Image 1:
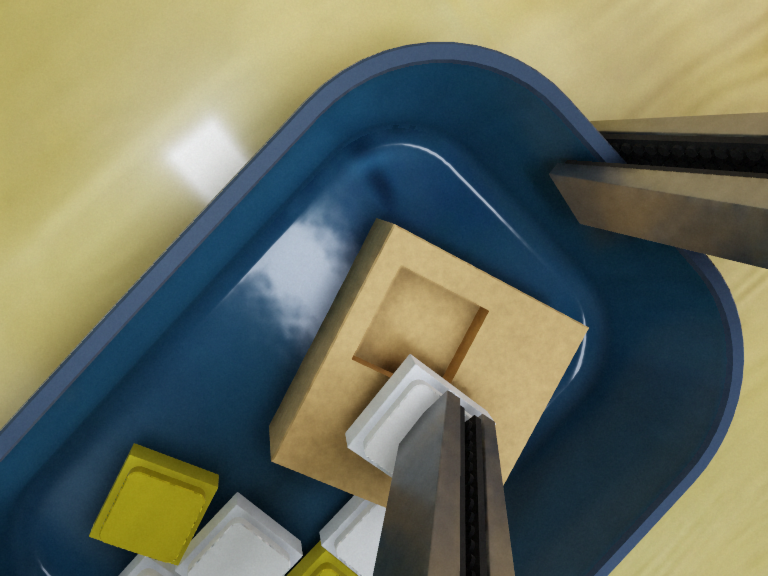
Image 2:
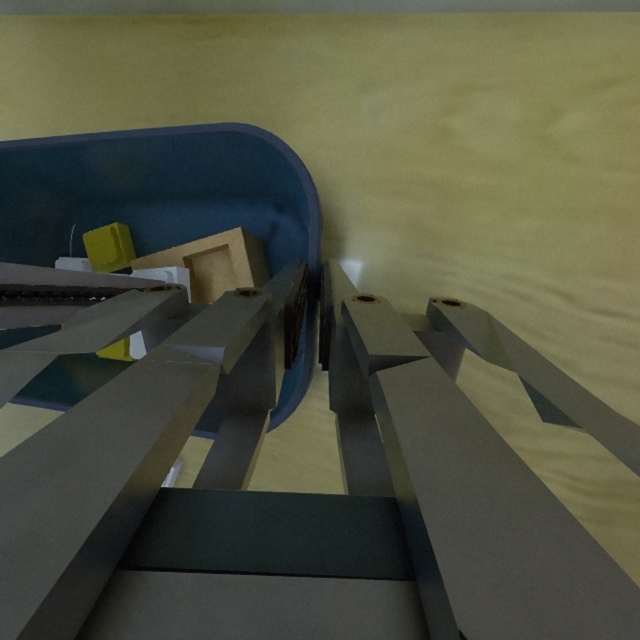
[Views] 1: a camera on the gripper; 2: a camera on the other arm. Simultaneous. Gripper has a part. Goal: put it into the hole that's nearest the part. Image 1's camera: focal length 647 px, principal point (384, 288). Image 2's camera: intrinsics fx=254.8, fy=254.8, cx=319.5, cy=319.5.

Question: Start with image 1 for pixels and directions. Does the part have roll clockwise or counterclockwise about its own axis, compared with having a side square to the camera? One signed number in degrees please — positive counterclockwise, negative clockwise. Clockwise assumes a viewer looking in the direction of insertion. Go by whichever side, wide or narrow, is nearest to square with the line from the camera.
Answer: 29

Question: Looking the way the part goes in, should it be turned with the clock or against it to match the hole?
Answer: Against it

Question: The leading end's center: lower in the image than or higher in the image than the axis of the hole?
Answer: Lower

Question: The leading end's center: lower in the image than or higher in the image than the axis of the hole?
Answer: Lower

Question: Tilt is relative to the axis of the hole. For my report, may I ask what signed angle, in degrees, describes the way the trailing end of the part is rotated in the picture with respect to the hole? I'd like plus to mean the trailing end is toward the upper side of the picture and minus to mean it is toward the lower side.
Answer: -3°

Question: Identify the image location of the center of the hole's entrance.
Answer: (421, 334)

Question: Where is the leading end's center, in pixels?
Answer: (416, 421)

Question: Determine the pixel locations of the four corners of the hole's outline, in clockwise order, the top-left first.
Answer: (400, 264), (489, 310), (441, 401), (351, 359)

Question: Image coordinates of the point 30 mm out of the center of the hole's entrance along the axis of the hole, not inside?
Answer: (449, 360)

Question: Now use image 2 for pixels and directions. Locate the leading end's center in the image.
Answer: (169, 296)

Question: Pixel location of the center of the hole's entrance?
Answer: (210, 276)

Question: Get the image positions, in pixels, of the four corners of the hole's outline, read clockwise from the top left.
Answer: (182, 256), (228, 243), (240, 295), (194, 307)

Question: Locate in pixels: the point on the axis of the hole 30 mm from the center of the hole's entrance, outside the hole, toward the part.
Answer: (175, 269)

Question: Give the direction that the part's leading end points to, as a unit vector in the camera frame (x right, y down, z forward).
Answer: [0.27, -0.04, 0.96]

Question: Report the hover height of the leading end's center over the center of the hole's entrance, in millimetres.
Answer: 10.4 mm

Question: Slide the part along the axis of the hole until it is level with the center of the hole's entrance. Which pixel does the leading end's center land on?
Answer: (181, 296)

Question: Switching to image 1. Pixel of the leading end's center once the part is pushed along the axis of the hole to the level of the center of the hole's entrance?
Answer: (408, 410)

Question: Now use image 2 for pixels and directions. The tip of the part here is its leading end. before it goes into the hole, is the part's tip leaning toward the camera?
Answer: yes

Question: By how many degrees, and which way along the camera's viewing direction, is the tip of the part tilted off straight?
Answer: 5° toward the camera
